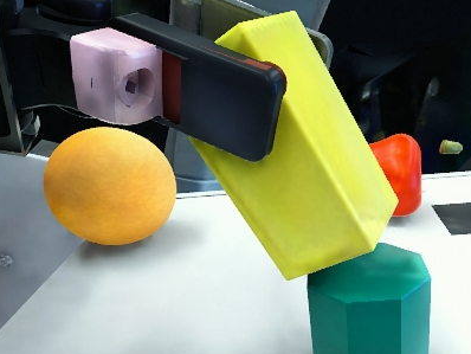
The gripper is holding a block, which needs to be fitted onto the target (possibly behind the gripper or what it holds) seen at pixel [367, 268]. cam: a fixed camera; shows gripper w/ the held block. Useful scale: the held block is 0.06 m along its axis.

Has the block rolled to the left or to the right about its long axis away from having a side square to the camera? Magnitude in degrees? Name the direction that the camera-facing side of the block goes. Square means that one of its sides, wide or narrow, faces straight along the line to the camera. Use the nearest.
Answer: 31 degrees left
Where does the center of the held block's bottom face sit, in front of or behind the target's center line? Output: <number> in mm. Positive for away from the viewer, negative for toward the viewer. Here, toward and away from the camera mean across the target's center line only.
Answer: -3
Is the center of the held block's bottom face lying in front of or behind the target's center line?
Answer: in front
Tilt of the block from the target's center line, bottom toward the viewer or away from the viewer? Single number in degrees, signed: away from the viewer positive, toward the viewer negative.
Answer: -4
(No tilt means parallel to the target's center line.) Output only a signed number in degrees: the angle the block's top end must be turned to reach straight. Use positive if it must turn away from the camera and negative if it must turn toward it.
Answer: -4
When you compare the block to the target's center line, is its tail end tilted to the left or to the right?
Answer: left
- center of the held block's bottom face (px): (345, 240)
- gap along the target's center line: 11 mm
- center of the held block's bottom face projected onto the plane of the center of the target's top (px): (346, 274)
